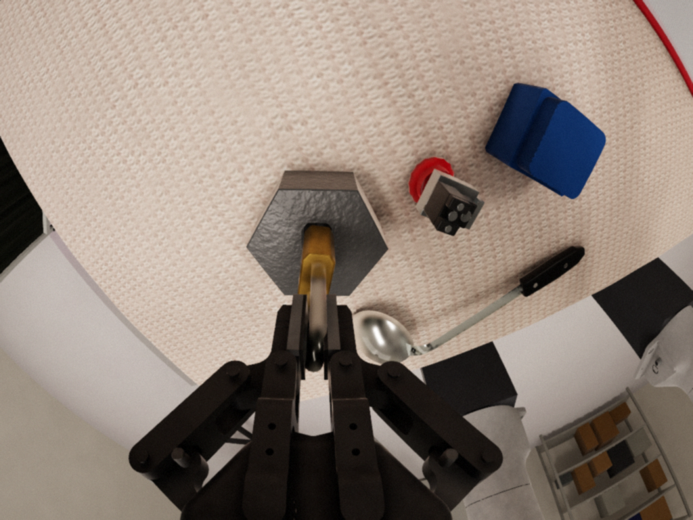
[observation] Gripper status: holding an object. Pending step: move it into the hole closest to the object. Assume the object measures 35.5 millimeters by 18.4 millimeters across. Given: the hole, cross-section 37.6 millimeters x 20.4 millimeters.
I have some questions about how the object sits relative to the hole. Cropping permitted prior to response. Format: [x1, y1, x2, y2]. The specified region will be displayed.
[190, 200, 410, 420]
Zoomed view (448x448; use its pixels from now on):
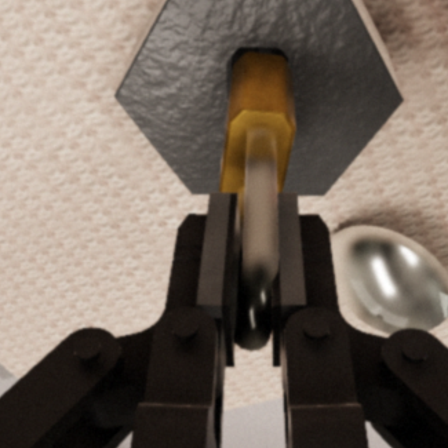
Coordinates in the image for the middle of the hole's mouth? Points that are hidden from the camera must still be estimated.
(258,99)
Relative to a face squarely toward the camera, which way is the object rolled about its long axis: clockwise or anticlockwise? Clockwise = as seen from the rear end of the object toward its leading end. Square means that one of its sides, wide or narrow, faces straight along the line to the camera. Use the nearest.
clockwise
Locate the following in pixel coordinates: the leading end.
(257,101)
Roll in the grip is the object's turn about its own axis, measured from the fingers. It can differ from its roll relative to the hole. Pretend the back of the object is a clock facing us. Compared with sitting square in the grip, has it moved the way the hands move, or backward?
It has moved the way the hands move, 8.2°.
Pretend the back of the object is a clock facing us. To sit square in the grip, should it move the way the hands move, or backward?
It should move backward, 8.2°.
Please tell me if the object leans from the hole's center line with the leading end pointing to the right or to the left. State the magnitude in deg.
left, 0.3 degrees
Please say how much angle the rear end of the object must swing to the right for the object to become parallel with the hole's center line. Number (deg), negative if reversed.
-0.3
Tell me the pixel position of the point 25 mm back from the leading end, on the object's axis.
(256,148)
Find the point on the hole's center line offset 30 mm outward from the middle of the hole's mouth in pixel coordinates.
(257,155)
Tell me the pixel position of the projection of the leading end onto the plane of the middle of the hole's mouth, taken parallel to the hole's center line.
(257,94)
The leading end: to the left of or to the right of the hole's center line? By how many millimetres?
left, 0.5 mm
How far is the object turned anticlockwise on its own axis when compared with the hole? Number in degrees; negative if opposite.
-7.8
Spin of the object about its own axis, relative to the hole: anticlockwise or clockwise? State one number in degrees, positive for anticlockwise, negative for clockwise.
-7.8
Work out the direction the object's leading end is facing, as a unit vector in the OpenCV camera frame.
[-0.07, -0.57, 0.82]
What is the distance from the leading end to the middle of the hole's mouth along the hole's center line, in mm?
3.7 mm
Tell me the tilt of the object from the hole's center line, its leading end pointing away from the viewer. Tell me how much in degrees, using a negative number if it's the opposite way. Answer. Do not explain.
-0.9
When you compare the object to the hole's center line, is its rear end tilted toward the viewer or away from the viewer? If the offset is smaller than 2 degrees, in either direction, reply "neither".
neither
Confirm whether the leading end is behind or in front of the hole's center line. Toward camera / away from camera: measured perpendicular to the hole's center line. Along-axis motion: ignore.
in front
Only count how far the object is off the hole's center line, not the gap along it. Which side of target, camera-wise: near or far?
Near.
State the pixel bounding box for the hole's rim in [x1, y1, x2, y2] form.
[226, 47, 291, 146]
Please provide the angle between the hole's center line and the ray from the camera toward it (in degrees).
32.0 degrees
